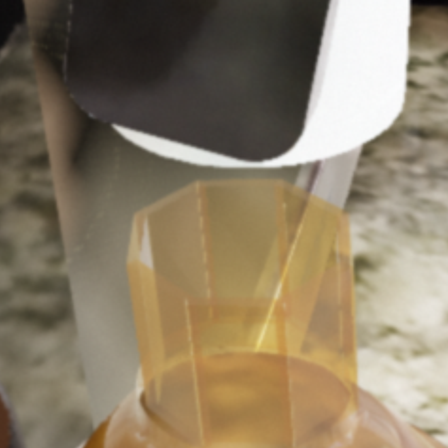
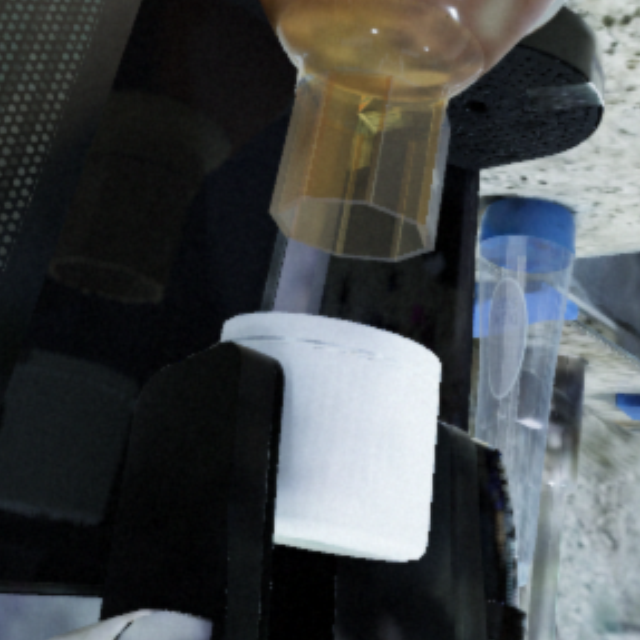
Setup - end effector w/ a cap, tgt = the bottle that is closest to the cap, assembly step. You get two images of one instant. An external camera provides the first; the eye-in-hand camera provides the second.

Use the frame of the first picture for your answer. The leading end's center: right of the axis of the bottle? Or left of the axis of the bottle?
right

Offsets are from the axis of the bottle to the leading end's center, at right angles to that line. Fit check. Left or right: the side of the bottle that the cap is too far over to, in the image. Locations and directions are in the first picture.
Right

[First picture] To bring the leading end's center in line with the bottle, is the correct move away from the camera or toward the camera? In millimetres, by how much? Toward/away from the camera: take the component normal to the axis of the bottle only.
1 mm toward

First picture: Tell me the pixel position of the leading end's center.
[247, 93]

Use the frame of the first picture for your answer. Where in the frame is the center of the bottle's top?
[236, 238]

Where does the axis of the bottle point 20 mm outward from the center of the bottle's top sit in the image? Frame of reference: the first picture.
[222, 88]

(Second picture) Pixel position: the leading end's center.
[331, 347]

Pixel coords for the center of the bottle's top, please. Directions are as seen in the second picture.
[352, 231]

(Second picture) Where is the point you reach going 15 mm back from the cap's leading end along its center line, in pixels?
[310, 458]

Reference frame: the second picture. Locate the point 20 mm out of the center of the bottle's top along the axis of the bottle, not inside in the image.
[328, 361]

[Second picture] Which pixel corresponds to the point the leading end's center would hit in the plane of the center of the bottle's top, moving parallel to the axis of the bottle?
[353, 225]

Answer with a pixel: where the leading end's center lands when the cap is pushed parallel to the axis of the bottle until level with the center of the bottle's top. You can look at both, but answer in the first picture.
[258, 231]
